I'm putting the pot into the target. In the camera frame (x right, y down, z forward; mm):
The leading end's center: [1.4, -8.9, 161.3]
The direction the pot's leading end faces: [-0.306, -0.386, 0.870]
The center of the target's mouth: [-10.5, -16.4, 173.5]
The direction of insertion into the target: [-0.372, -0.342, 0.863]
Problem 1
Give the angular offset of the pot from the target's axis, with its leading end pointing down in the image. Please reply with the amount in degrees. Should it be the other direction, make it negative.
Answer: -2
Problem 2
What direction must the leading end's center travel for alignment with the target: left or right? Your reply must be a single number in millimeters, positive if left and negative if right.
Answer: 5.8
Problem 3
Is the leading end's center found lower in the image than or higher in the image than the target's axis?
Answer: lower
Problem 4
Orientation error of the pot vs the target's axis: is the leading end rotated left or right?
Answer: right
